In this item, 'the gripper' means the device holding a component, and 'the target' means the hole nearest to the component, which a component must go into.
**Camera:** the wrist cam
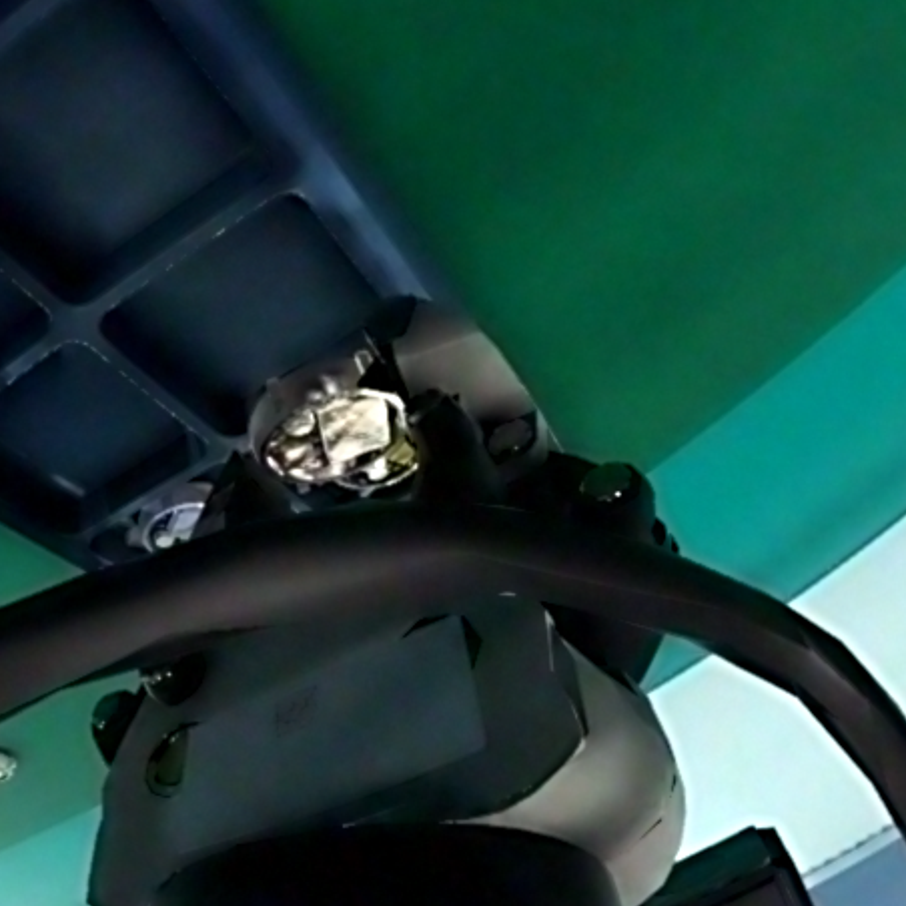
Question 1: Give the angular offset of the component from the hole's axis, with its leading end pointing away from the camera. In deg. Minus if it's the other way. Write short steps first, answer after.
Leading end at (323,406)
10 mm back along its center line: (336,441)
If it were straight, that would be at (333,438)
The difference has a component of 4.0 px away from the camera
At about 2.84 px/mm, that's 4.0 / 2.84 = 1.4 mm
Its back end leans asin(1.4 / 10) = 8° that way, so its leading end points towards the camera
Answer: -8
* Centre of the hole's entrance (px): (257,329)
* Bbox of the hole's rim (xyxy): [89, 184, 410, 442]
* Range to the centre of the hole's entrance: 21.1 cm
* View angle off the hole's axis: 41 degrees
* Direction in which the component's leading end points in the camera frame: [-0.31, -0.74, 0.60]
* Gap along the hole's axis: 33.8 mm
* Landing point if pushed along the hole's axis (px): (295,315)
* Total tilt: 9 degrees
